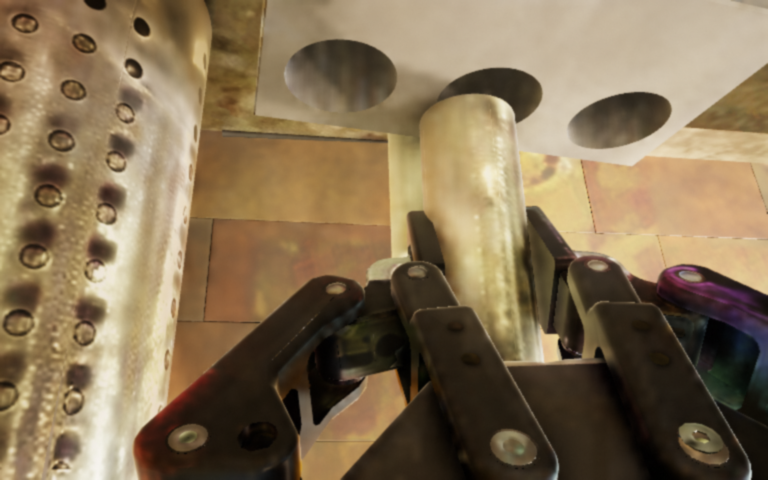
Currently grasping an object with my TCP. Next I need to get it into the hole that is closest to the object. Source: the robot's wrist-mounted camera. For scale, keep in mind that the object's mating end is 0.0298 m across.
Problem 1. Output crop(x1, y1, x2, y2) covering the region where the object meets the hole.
crop(300, 0, 730, 430)
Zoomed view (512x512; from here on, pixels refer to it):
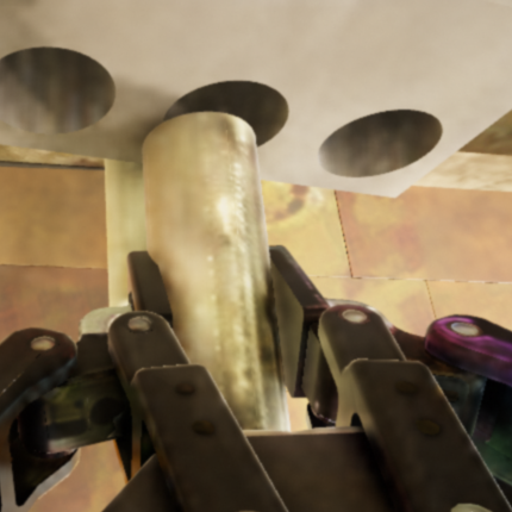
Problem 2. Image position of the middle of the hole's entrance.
(224,121)
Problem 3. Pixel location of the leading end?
(197,143)
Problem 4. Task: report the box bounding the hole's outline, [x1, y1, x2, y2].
[162, 80, 288, 157]
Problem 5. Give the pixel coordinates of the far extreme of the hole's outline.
(227,156)
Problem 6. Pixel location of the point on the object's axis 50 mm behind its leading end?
(213,322)
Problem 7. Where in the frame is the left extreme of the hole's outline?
(162,130)
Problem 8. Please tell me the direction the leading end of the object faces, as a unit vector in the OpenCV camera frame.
[-0.02, -0.93, 0.37]
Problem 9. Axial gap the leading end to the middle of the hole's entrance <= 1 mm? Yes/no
yes
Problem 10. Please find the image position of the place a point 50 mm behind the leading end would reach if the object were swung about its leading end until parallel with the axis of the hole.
(214,321)
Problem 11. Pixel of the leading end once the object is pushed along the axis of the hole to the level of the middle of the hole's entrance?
(197,141)
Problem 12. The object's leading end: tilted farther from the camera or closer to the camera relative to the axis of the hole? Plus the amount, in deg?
closer, 1.3 degrees
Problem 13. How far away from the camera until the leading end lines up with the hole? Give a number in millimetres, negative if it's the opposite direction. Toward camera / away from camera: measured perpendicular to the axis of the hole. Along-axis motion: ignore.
-7
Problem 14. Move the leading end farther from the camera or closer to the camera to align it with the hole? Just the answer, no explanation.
closer
